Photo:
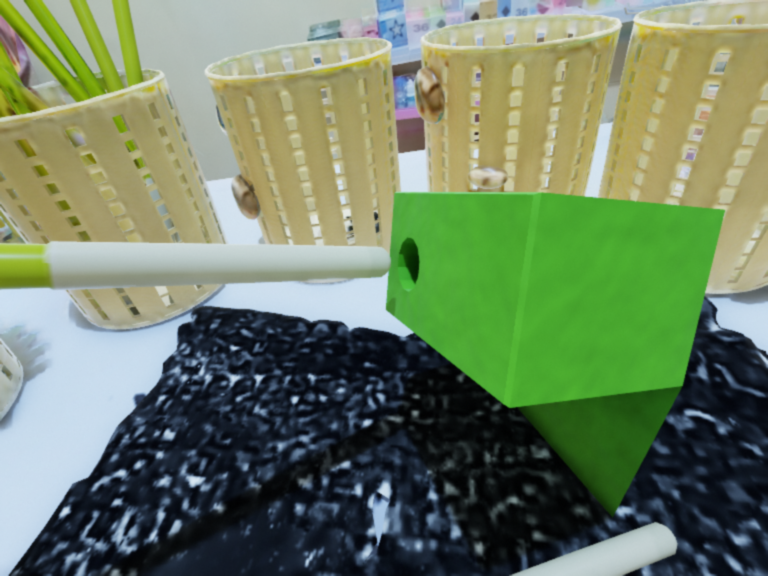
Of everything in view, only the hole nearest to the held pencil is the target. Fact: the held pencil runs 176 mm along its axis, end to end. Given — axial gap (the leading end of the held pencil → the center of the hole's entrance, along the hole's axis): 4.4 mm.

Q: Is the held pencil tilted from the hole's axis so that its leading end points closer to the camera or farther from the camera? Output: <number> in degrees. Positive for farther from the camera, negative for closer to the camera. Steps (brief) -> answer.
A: If it were straight, the held pencil would be seen about 70° from end-on
It's seen about 57° from end-on
Its back end leans 70 - 57 = 13° closer to the camera, so its leading end points farther from the camera
So: +13
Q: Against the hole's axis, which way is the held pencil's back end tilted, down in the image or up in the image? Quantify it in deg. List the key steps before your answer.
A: Leading end at [385, 262]
50 mm back along its center line: [146, 264]
If it were straight, that would be at [151, 257]
The difference has a component of 6.8 px down in the image
At about 5.31 px/mm, that's 6.8 / 5.31 = 1.3 mm
Its back end leans asin(1.3 / 50) = 1° that way, so its leading end points up in the image
So: 1° down
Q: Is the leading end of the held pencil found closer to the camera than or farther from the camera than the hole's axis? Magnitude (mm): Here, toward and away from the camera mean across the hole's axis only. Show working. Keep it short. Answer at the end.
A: Leading end at [385, 262], hole at [408, 264]
Gap along the axis ≈ 4.4 mm
Pushed straight in, it lands at [402, 262]
Its miss has a component of 6.0 px farther from the camera
Scale that way ≈ 1.6 px/mm
Offset = 6.0 / 1.6 = 3.8 mm
So: 3.8 mm farther
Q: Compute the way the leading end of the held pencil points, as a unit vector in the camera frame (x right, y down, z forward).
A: [0.84, -0.04, 0.54]
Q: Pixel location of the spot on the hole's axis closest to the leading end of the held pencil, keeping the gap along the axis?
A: [390, 264]
